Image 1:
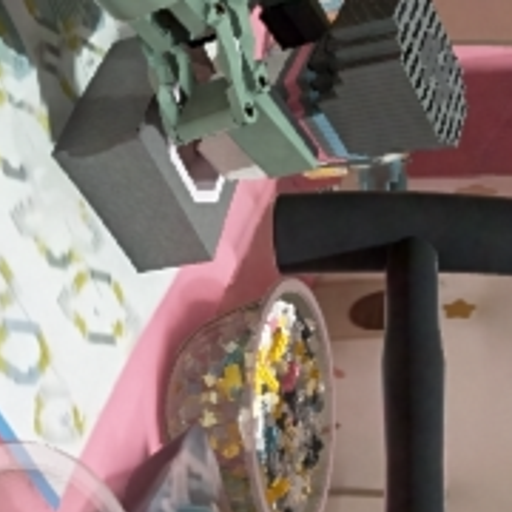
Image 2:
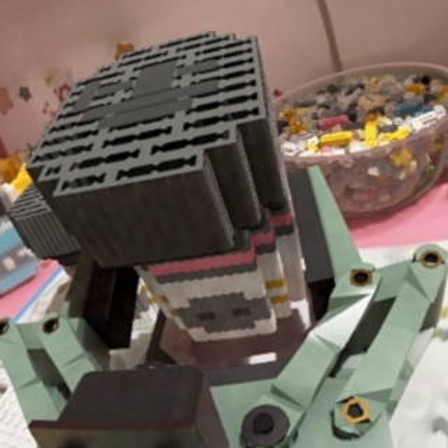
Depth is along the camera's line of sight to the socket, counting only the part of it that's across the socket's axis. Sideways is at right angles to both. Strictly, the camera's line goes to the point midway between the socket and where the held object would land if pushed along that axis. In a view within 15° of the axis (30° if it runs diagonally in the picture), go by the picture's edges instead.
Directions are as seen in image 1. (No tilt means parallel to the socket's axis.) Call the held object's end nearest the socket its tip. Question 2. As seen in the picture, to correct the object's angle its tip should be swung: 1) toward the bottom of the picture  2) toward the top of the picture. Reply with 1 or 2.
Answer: 2

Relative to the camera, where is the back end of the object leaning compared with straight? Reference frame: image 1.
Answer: Toward the camera
